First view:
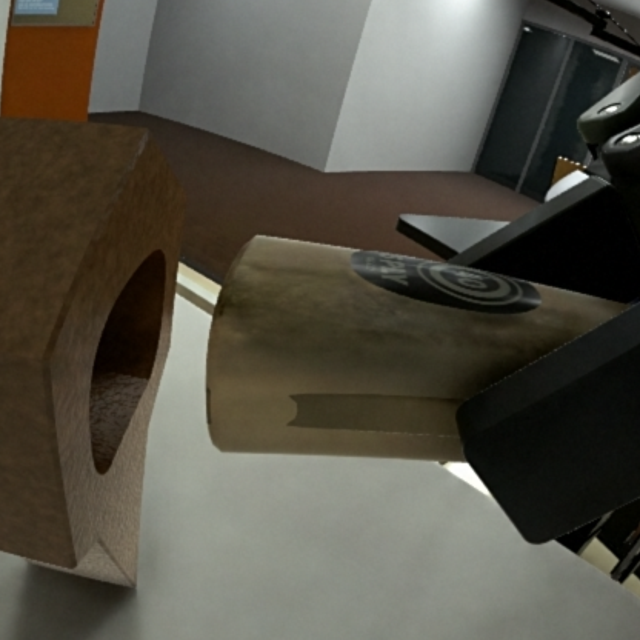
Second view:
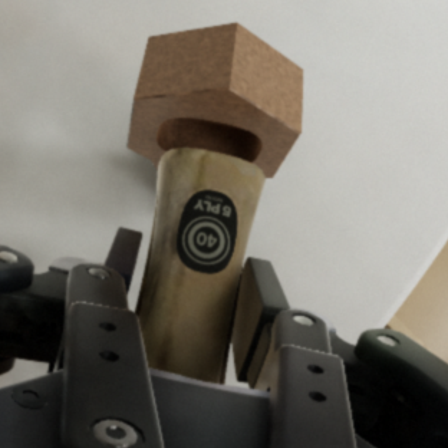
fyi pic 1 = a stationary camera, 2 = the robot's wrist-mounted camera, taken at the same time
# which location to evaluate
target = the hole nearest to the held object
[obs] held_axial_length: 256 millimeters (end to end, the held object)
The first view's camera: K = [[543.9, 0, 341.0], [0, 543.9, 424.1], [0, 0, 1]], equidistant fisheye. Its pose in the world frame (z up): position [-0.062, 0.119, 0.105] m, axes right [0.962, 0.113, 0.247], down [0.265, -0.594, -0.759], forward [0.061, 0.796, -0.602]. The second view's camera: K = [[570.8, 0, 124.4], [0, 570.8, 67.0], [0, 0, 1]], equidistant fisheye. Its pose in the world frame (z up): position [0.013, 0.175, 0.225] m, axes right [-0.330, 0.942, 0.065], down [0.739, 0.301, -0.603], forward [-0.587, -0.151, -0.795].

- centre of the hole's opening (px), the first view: x=132, y=350
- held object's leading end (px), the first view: x=229, y=331
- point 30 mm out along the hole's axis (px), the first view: x=335, y=390
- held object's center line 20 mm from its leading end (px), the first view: x=371, y=348
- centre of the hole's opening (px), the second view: x=209, y=142
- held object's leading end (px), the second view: x=212, y=171
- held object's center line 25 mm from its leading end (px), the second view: x=198, y=239
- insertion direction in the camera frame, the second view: [0.21, -0.77, 0.60]
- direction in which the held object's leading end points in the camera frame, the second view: [0.25, -0.67, 0.69]
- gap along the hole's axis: 13.5 mm
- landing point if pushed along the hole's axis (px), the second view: x=217, y=136
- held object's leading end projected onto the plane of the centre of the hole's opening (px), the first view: x=137, y=314
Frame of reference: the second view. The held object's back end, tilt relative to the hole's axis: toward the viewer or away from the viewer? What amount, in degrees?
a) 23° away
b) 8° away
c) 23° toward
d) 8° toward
d
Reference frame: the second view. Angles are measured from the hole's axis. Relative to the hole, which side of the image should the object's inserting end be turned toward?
Left
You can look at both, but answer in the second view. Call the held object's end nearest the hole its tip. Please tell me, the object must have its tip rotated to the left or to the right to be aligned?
To the left.
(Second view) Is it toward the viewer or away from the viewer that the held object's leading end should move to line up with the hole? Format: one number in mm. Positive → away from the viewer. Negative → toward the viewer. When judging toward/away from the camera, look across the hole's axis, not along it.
4.7
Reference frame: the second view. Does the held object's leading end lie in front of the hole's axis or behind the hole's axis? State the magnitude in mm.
4.7 mm in front
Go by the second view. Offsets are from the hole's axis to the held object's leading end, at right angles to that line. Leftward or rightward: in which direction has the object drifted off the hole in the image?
Rightward
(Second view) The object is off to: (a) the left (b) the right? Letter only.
b
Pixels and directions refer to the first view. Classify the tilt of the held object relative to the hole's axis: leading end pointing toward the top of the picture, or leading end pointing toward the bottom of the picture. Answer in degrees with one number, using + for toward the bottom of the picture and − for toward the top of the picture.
5
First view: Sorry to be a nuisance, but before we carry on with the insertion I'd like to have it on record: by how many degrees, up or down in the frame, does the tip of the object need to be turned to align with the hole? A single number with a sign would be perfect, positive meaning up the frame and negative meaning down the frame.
+5°
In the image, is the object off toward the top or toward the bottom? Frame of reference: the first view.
Top
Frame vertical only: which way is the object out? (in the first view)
Toward the top
